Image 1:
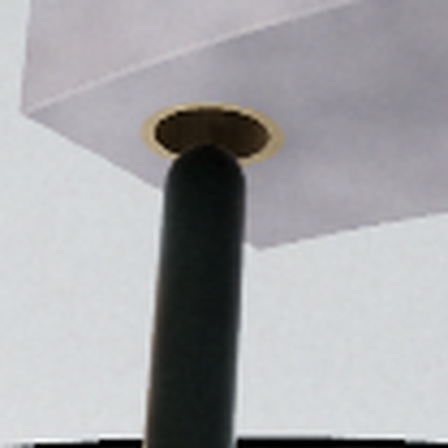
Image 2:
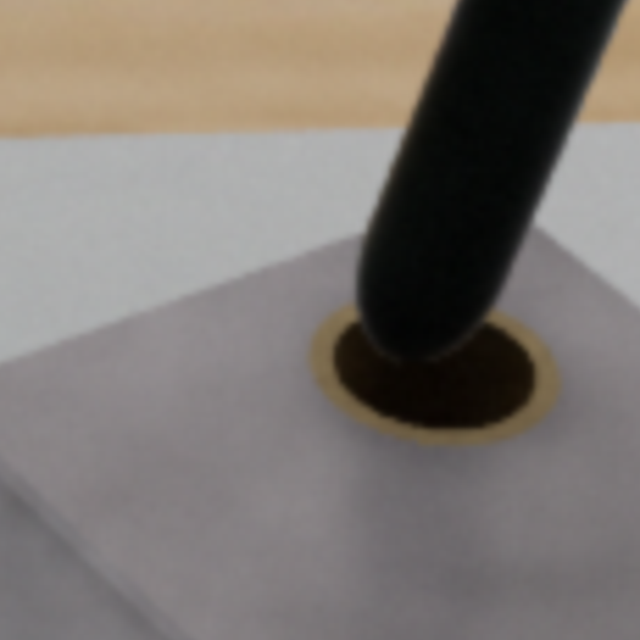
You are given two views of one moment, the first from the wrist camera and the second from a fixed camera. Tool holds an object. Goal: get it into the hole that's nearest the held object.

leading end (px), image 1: (207, 149)
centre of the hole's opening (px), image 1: (211, 135)
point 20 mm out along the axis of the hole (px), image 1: (203, 299)
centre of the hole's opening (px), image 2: (434, 366)
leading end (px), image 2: (396, 352)
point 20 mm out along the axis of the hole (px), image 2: (487, 35)
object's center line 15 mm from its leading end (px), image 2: (493, 116)
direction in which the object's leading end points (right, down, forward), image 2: [-0.34, 0.73, 0.59]
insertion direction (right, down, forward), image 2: [-0.15, 0.75, 0.64]
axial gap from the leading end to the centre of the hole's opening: 0 mm
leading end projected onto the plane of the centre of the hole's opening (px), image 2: (394, 359)
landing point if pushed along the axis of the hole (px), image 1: (208, 145)
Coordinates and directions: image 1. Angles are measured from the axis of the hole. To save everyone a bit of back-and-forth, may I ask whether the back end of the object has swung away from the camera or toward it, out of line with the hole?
Toward
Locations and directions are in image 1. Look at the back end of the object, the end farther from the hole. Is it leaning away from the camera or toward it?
Toward it
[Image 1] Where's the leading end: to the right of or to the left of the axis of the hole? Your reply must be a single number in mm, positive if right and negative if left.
0
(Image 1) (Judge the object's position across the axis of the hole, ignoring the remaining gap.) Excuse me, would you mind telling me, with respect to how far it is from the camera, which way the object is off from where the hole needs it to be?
Too far from the camera
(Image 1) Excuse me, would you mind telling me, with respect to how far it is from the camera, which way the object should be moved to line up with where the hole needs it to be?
Nearer the camera
